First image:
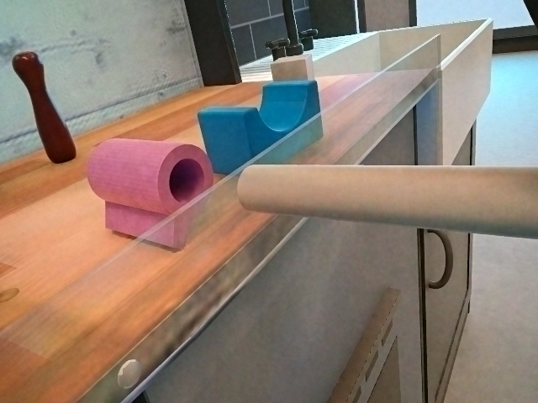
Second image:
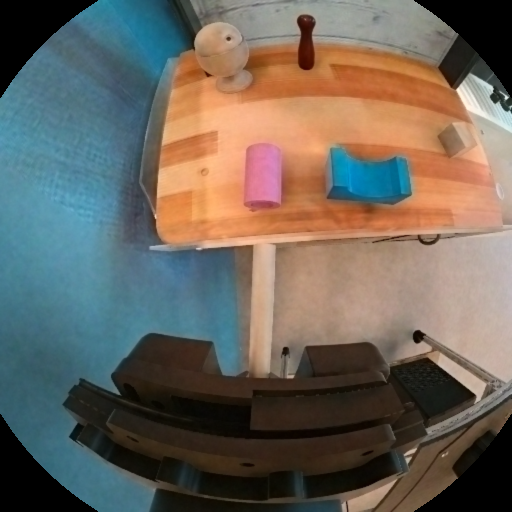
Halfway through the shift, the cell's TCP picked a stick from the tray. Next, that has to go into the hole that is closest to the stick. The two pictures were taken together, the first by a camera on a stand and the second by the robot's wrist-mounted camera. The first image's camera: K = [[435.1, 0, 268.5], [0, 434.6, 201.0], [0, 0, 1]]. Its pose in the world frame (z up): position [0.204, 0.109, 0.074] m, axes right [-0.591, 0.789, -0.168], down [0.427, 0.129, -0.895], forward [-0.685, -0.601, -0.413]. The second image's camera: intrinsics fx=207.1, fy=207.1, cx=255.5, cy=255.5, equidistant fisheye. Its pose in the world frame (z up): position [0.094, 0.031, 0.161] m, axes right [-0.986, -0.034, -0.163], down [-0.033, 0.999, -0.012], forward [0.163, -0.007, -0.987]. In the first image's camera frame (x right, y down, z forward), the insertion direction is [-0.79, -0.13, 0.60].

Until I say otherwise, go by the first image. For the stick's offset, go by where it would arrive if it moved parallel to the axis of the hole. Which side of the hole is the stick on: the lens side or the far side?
the far side
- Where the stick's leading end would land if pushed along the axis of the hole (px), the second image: [265, 205]
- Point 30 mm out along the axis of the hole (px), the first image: [253, 190]
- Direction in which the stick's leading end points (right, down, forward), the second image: [0.04, -1.00, 0.08]
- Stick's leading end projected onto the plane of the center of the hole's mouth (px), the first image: [192, 179]
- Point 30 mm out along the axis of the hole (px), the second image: [260, 248]
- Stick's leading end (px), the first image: [252, 188]
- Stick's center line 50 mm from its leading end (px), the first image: [406, 196]
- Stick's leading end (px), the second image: [264, 244]
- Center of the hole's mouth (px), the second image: [262, 205]

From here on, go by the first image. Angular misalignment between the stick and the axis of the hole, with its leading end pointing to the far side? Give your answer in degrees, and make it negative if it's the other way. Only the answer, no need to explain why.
+2

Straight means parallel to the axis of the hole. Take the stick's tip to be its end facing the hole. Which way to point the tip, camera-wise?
Toward the camera.

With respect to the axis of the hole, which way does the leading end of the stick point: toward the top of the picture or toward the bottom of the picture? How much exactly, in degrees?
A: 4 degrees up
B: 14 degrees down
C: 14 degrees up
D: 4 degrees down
D

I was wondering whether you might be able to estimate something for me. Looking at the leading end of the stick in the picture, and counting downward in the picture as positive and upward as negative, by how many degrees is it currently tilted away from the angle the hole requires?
+4°
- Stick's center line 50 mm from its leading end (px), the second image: [261, 318]
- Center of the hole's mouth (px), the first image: [187, 181]
